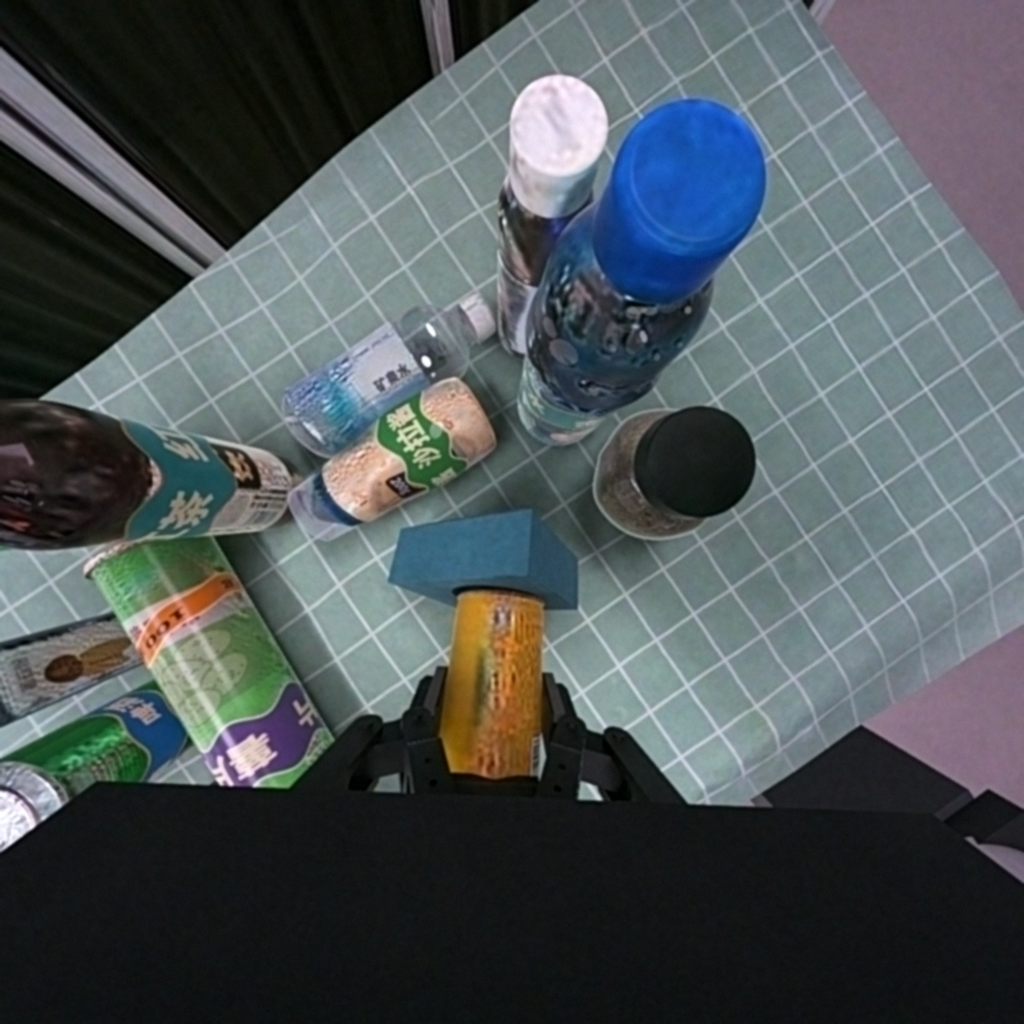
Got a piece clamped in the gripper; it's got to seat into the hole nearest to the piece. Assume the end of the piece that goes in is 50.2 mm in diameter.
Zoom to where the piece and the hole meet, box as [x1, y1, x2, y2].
[400, 520, 690, 810]
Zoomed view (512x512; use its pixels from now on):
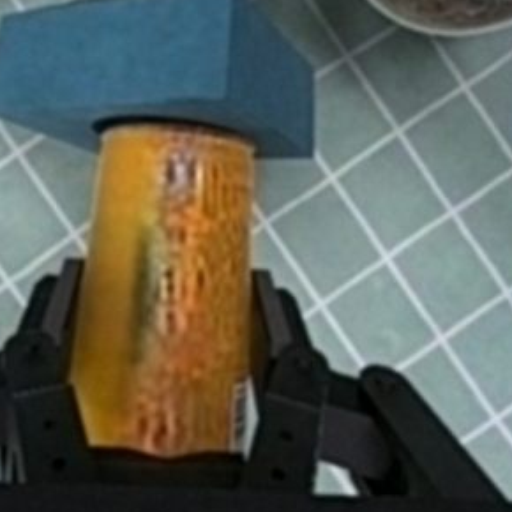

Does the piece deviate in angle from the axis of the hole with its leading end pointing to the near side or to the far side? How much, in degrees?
1 degree to the near side

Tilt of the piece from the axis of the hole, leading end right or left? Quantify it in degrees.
1 degree left

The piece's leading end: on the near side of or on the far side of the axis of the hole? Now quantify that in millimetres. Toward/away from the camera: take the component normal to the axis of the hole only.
Unclear from this view: somewhere between 10.0 mm to the near side and 2.0 mm to the far side. A closer look or another angle would help.
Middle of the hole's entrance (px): (169, 136)
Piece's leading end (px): (178, 141)
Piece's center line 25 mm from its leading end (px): (171, 222)
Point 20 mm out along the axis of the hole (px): (162, 199)
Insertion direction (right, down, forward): [0.09, -0.89, 0.44]
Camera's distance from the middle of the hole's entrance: 20.5 cm
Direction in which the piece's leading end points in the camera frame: [0.07, -0.90, 0.43]
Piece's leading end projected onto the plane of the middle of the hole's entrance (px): (178, 136)
